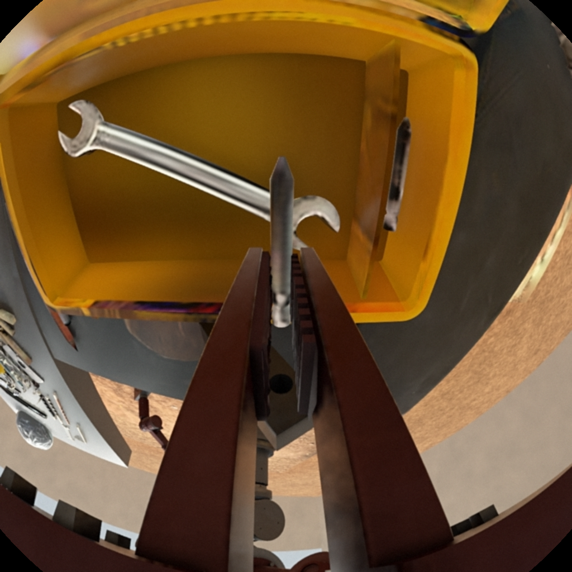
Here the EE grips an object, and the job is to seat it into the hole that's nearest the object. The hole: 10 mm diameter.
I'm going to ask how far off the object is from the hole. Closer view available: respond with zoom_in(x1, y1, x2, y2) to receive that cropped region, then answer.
zoom_in(170, 240, 360, 430)
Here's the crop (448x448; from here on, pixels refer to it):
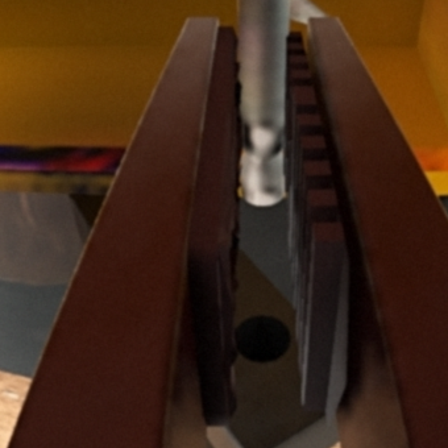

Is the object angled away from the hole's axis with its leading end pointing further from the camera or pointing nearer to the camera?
Nearer

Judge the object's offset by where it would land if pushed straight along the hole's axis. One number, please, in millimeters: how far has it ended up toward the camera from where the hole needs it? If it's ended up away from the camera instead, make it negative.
-4.9 mm

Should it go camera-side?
Yes.
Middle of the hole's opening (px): (262, 338)
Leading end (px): (263, 193)
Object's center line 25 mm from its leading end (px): (263, 35)
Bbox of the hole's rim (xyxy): [233, 315, 290, 362]
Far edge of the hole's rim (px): (262, 315)
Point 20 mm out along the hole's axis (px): (262, 265)
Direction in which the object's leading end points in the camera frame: [-0.01, 0.85, 0.52]
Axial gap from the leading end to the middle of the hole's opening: 30.3 mm
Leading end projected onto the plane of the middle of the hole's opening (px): (262, 315)
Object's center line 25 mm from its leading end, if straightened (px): (263, 40)
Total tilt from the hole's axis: 3 degrees
